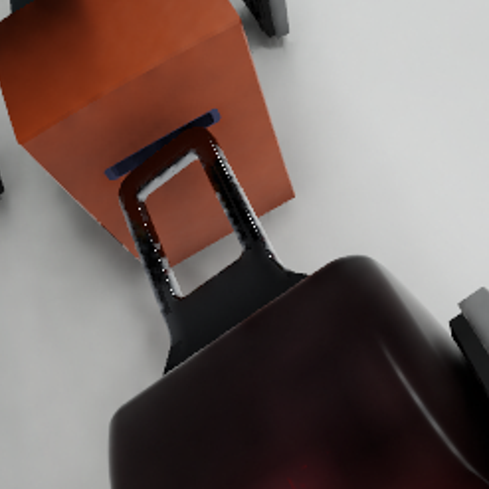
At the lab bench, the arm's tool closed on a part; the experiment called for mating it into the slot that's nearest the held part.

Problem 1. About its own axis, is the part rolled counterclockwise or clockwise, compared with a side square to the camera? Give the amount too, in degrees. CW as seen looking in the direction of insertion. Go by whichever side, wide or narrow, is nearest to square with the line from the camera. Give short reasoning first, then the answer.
Across its leading end, its midline runs from [120, 184] to [200, 124]
Square to the camera, that would run from [113, 176] to [206, 133]
So it's rolled about 19° counterclockwise
Final answer: 19° counterclockwise
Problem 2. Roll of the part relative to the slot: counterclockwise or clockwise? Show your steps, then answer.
Across its leading end, its midline runs from [120, 184] to [200, 124]
Matched to the slot, that would run from [115, 179] to [205, 130]
So it's rolled about 13° counterclockwise
Final answer: Counterclockwise
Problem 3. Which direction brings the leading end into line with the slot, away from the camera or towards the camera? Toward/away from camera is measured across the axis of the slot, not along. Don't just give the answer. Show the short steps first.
Leading end at [159, 154], slot at [162, 144]
Gap along the axis ≈ 4.7 mm
Pushed straight in, it lands at [150, 135]
Its miss has a component of 14.2 px towards the camera
Scale that way ≈ 3.09 px/mm
Offset = 14.2 / 3.09 = 4.6 mm
Final answer: Away
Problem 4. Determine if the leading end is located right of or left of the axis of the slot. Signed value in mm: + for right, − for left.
-1.3
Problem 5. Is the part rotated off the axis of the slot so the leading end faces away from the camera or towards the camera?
Away
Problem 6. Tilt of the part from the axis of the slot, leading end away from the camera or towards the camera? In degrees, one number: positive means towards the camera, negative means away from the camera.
-9
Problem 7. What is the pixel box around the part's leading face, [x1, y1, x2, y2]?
[116, 120, 204, 188]
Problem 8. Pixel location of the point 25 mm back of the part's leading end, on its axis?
[208, 263]
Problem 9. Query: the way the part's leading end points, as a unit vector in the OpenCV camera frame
[-0.48, -0.75, 0.45]
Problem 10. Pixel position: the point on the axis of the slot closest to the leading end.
[172, 163]
